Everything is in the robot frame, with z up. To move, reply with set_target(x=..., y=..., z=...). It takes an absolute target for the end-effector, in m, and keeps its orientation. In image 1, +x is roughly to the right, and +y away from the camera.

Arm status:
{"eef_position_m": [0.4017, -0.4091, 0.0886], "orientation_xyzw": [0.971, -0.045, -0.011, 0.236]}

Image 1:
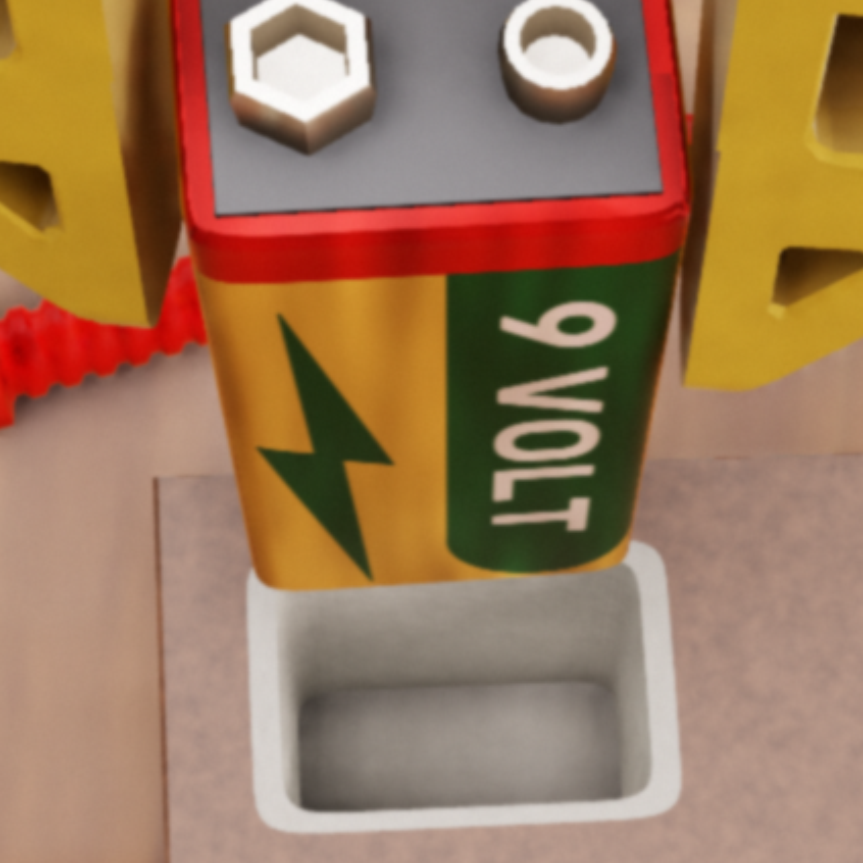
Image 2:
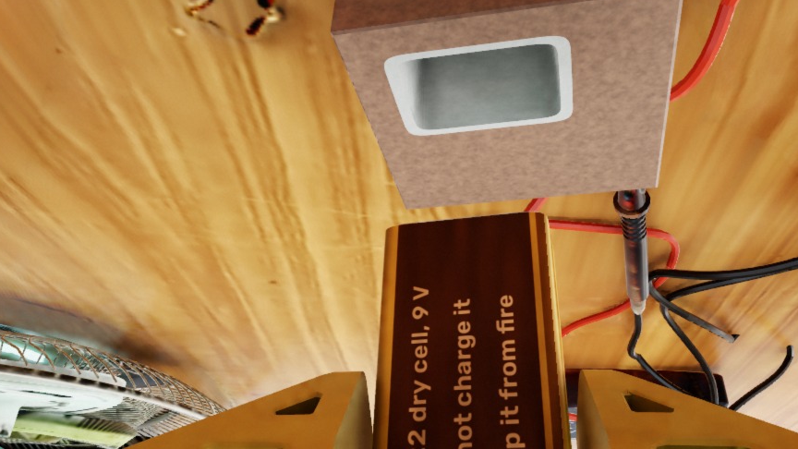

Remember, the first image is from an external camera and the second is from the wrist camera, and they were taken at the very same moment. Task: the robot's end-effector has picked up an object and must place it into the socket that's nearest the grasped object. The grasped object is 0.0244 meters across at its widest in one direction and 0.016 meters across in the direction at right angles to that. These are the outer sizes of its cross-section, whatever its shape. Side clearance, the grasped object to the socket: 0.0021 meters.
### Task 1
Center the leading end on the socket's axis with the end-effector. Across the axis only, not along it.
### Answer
set_target(x=0.4037, y=-0.4119, z=0.0886)
